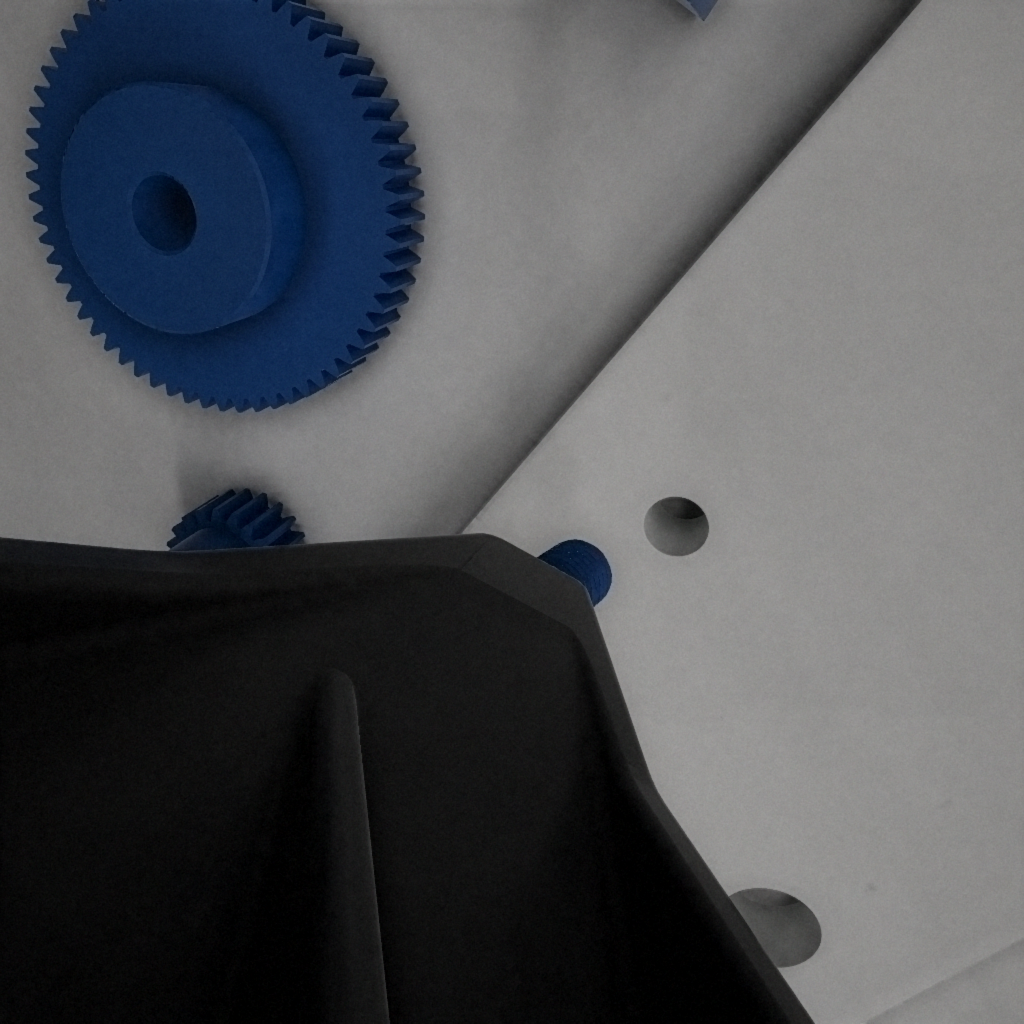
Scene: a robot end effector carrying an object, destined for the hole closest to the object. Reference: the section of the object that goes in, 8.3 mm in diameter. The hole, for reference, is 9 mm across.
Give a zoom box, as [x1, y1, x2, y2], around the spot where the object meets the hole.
[410, 290, 740, 620]
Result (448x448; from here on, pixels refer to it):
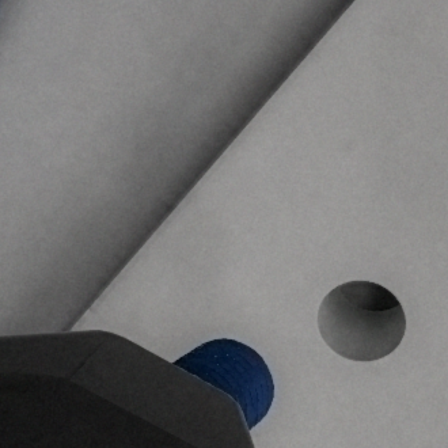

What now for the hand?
Tilt the object's rear end 12° right and 4° away from the camera, pivoting on its leading end. Move the object 9 mm right and 2 mm away from the camera. Then guide it straight in.
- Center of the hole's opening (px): [360, 321]
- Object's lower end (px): [229, 383]
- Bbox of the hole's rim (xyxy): [318, 282, 404, 361]
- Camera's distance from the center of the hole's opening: 13.1 cm
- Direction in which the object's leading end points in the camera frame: [0.44, -0.22, 0.87]
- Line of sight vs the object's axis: 28°
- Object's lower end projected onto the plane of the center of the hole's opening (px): [283, 274]
